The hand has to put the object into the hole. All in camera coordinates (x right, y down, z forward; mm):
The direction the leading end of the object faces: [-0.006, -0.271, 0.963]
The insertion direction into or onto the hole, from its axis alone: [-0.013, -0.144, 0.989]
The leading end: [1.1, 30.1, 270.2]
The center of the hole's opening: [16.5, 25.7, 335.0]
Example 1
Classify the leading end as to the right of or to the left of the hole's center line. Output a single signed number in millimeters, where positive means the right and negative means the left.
-16.3
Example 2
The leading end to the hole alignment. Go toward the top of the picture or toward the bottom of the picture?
Down
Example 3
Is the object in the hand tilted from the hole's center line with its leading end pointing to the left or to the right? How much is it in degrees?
Right, 0.4°
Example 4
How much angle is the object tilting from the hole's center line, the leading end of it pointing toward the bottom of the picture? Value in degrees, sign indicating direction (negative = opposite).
-7.4
